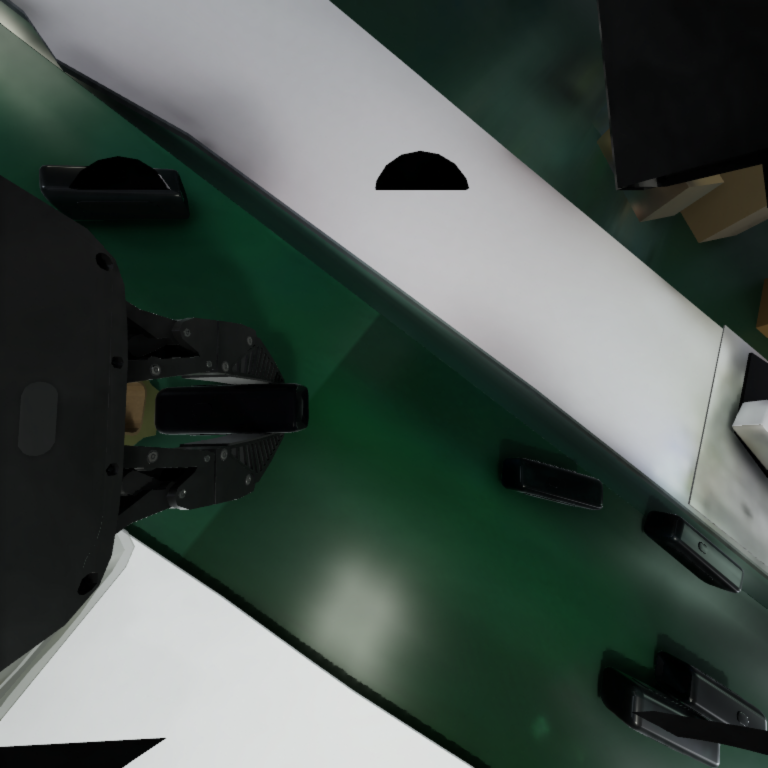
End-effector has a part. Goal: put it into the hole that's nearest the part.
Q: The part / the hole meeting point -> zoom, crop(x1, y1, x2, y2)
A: crop(40, 270, 370, 600)
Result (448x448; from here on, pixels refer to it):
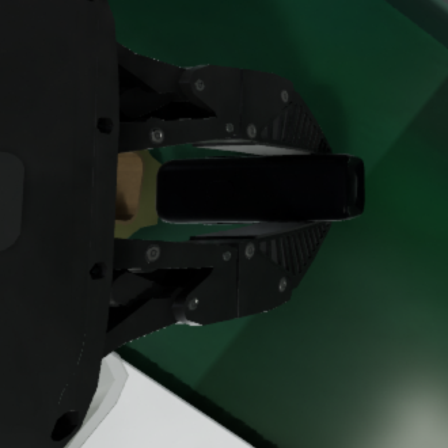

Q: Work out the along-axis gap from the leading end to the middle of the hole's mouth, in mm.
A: 26 mm

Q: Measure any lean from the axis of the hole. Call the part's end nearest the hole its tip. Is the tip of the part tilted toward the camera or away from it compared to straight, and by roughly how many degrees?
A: Away from the camera, 20°

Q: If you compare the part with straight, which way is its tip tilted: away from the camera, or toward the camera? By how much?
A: Away from the camera, 20 degrees

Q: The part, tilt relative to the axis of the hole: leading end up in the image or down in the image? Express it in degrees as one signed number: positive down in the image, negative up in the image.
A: 1

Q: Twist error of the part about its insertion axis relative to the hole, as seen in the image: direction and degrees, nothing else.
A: counterclockwise 10°

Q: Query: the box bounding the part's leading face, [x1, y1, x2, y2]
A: [151, 162, 201, 221]

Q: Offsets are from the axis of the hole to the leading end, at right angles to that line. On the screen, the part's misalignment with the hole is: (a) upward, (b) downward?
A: (b) downward

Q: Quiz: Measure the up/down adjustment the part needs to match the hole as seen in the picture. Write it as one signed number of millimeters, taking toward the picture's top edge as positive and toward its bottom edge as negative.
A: +4 mm

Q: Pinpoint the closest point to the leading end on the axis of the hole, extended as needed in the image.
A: (178, 182)

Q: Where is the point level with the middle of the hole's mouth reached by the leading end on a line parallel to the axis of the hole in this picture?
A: (118, 192)

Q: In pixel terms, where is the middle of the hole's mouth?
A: (119, 183)

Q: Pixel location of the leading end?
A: (178, 190)

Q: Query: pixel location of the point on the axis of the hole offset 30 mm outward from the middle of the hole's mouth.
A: (188, 182)

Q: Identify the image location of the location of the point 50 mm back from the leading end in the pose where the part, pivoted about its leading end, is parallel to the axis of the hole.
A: (284, 188)

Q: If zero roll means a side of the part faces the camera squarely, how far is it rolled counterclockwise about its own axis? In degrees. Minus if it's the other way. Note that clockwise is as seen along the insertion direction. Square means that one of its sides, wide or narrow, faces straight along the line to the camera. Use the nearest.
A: 0

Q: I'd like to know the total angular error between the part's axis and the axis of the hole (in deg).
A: 20°
